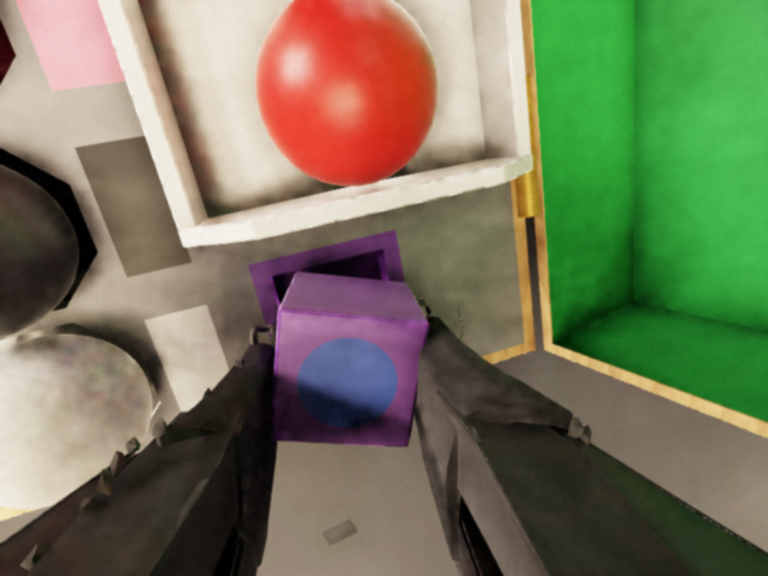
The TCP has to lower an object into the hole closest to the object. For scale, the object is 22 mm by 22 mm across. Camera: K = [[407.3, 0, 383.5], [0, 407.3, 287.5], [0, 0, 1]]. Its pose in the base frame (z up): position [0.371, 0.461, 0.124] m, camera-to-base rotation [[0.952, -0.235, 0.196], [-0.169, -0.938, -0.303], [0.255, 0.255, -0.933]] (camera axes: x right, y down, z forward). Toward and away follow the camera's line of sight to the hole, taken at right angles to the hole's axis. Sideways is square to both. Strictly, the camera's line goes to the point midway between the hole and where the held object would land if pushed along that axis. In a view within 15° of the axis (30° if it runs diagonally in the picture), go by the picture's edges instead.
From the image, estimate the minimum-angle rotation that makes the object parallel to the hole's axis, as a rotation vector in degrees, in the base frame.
[1, 9, 0]

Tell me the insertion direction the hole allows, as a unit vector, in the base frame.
[0.00, 0.00, -1.00]

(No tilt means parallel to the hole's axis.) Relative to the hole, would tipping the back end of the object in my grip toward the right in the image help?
Yes

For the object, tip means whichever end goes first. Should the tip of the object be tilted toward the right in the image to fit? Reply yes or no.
no

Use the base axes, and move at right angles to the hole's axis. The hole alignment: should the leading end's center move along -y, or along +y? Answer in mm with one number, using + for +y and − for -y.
-0.5

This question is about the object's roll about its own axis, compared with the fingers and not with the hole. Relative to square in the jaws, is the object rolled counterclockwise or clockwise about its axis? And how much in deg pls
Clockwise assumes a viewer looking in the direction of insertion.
clockwise, 9 degrees

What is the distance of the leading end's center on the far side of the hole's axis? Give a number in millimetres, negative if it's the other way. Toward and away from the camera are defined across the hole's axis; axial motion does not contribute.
-0.5

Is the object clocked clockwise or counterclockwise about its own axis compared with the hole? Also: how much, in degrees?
clockwise, 17 degrees

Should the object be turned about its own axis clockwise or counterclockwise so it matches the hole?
counterclockwise
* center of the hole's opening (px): [340, 315]
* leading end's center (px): [347, 329]
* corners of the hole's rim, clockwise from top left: [269, 276], [385, 249], [402, 350], [297, 380]
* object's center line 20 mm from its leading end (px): [347, 377]
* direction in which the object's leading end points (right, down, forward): [-0.09, -0.28, 0.96]
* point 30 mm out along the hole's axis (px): [370, 377]
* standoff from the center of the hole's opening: 9.6 mm
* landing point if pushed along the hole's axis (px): [339, 314]
